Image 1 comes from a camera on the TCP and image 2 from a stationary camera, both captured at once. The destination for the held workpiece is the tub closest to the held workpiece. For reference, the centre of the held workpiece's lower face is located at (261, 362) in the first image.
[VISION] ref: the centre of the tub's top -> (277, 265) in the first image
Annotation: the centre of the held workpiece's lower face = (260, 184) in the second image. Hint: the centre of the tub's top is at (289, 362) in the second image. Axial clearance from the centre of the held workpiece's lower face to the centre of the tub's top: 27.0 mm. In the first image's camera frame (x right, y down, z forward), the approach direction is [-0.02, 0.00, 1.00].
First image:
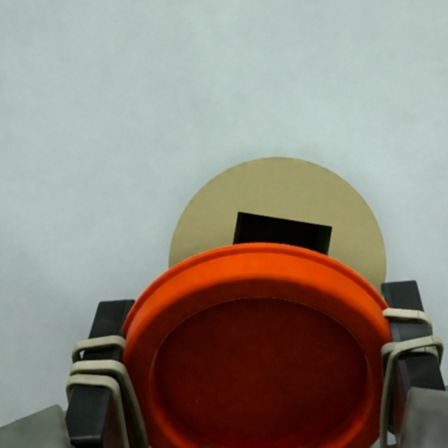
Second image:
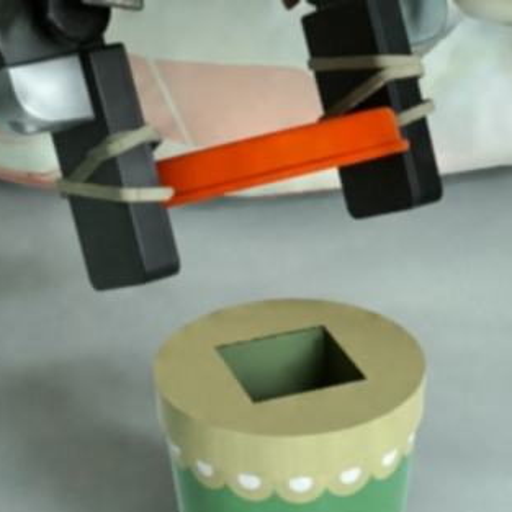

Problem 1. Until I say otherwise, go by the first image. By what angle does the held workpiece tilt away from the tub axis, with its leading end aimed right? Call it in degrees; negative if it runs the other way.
+0.5

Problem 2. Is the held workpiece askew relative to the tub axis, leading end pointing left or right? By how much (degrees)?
Right, 0.5°

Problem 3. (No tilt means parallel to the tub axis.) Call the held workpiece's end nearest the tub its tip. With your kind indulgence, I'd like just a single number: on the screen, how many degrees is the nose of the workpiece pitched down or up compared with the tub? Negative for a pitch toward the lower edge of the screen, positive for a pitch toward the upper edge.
+26.7°

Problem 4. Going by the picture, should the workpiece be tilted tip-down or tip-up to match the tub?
tip-down

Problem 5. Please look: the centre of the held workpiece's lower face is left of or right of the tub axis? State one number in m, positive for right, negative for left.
-0.003

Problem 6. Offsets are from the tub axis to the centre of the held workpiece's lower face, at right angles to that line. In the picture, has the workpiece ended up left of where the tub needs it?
Yes

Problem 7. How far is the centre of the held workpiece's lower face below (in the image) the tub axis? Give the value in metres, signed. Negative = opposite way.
+0.014
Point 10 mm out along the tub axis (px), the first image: (278, 271)
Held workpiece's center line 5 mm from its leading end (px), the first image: (260, 380)
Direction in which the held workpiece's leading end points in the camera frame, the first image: [-0.01, -0.45, 0.89]
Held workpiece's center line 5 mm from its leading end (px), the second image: (253, 155)
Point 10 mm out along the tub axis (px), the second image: (288, 311)
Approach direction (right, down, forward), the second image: [0.02, 0.85, 0.52]
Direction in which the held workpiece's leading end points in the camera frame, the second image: [0.23, 0.96, 0.13]
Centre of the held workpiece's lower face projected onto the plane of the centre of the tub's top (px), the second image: (264, 323)
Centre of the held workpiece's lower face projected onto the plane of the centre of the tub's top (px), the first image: (262, 333)

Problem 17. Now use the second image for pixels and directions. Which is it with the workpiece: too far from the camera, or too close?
Too far from the camera, 14 mm.
